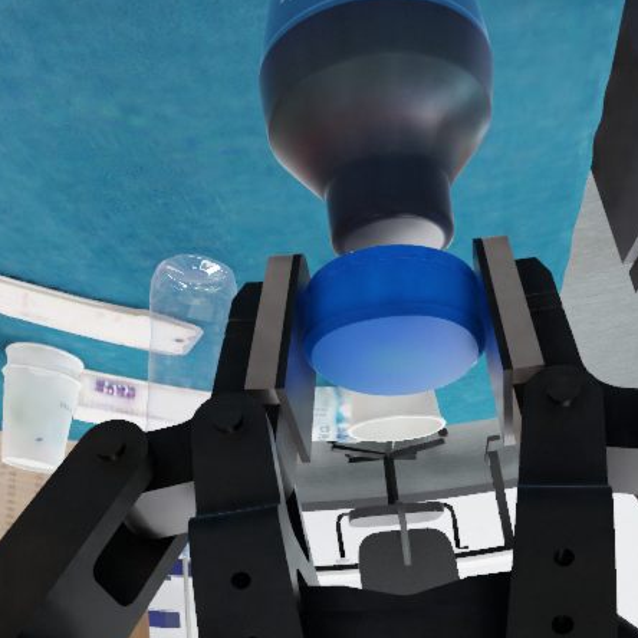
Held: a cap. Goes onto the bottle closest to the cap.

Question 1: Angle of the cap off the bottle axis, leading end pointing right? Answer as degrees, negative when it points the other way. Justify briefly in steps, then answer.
Leading end at (392, 296)
10 mm back along its center line: (395, 337)
If it were straight, that would be at (398, 341)
The difference has a component of 1.7 px left
At about 5.27 px/mm, that's 1.7 / 5.27 = 0.3 mm
Its back end leans asin(0.3 / 10) = 2° that way, so its leading end points right
So: 2

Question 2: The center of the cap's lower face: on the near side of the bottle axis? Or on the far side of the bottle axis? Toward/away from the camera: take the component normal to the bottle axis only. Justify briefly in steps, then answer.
Leading end at (392, 296), bottle at (393, 245)
Gap along the axis ≈ 16.8 mm
Pushed straight on, it lands at (384, 226)
Its miss has a component of 20.0 px to the near side
Scale that way ≈ 2.32 px/mm
Offset = 20.0 / 2.32 = 8.6 mm
So: Near side

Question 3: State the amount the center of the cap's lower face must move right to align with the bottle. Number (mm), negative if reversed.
1.5

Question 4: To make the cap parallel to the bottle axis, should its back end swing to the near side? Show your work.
If it were straight, the cap would be seen about 64° from end-on
It's seen about 53° from end-on
Its back end leans 64 - 53 = 11° to the near side, so its leading end points to the far side
So: No

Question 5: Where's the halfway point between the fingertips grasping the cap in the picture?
(393, 299)

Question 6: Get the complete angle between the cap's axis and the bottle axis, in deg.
11
